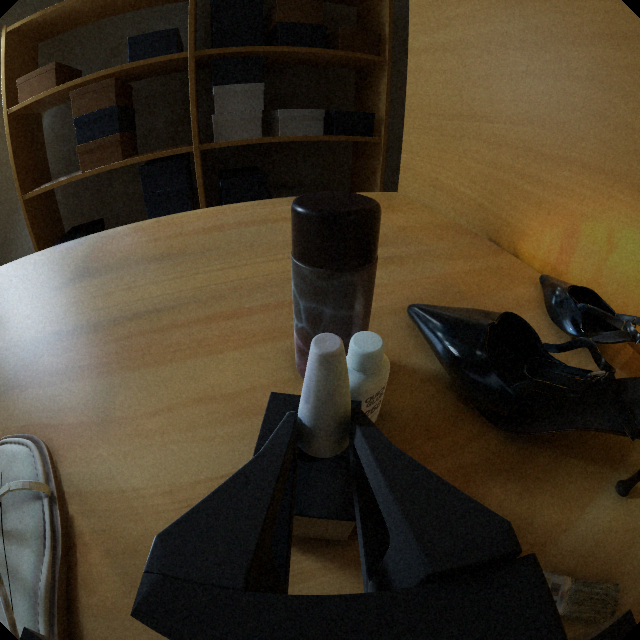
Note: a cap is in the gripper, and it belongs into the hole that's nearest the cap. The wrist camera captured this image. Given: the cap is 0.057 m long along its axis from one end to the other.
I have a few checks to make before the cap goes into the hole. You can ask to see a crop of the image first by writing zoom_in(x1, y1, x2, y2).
zoom_in(200, 270, 440, 510)
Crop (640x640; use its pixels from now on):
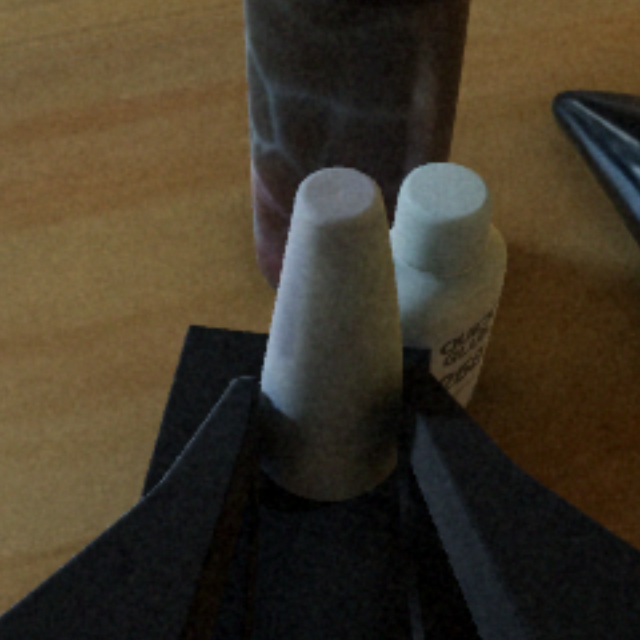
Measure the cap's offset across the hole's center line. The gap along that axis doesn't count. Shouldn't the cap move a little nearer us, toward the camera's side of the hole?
No
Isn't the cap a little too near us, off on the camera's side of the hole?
Yes
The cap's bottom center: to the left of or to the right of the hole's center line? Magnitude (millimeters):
right, 5 mm
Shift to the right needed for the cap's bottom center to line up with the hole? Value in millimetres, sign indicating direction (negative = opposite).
-5
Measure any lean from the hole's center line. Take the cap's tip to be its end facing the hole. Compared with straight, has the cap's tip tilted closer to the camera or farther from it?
Farther from the camera.
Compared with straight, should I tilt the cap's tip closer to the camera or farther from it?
Closer to the camera.
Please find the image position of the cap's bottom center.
(327, 439)
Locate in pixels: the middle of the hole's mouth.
(294, 453)
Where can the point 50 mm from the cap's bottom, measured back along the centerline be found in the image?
(337, 234)
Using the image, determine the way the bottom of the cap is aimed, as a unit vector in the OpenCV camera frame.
[-0.02, 0.74, 0.67]
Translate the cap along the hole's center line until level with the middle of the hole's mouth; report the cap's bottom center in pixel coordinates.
(325, 468)
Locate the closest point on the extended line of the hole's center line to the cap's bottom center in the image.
(294, 423)
